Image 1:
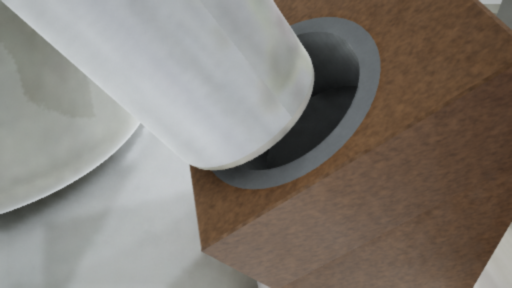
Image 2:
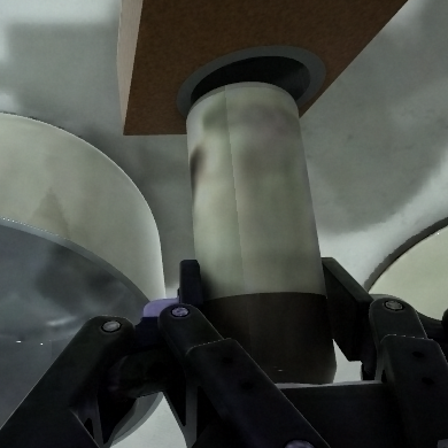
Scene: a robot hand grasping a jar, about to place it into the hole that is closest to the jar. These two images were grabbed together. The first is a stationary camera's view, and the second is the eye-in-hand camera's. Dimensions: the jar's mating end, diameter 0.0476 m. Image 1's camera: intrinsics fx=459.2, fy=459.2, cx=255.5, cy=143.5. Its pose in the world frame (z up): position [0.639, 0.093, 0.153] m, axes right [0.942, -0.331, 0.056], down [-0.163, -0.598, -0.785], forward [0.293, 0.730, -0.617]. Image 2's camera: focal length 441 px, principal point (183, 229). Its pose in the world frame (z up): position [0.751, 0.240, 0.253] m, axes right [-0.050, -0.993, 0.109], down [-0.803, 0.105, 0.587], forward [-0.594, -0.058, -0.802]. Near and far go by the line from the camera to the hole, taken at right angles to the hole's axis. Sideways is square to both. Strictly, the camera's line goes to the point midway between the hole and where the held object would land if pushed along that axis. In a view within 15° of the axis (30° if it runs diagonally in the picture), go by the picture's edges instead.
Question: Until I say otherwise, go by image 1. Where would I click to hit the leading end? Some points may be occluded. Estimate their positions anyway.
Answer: (247, 109)

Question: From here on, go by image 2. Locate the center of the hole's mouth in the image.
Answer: (249, 93)

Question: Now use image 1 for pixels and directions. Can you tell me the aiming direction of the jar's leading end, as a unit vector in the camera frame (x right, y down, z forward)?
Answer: [0.53, 0.59, 0.61]

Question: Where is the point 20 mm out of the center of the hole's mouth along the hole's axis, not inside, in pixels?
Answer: (241, 54)

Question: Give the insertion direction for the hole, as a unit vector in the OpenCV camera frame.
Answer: [0.57, 0.49, 0.66]

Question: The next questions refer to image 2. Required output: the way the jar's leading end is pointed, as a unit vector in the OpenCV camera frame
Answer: [-0.03, -0.95, 0.30]

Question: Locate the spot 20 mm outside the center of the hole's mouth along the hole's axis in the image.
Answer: (257, 139)

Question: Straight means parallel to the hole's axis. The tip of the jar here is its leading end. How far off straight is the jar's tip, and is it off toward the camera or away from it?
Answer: 5°, away from the camera

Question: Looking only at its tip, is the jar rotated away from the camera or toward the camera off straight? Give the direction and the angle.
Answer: Away from the camera, 5°

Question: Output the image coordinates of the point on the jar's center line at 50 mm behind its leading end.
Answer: (249, 225)

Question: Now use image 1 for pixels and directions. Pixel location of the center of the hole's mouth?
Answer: (281, 97)

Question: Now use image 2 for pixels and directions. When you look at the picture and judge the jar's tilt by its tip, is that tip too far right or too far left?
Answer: The tip is too far right.

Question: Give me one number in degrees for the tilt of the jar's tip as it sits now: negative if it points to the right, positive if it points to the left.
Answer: -4°

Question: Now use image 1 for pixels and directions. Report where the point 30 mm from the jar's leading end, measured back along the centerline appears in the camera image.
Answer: (183, 35)

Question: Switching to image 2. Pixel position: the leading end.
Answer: (240, 113)

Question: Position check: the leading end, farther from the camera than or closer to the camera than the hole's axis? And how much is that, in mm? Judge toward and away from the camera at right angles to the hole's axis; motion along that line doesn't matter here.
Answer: Farther, 9 mm

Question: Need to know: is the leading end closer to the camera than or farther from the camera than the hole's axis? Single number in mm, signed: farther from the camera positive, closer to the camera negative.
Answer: +9

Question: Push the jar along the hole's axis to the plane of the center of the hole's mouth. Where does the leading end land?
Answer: (239, 106)

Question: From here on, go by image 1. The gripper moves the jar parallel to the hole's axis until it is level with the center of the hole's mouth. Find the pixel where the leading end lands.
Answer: (252, 114)
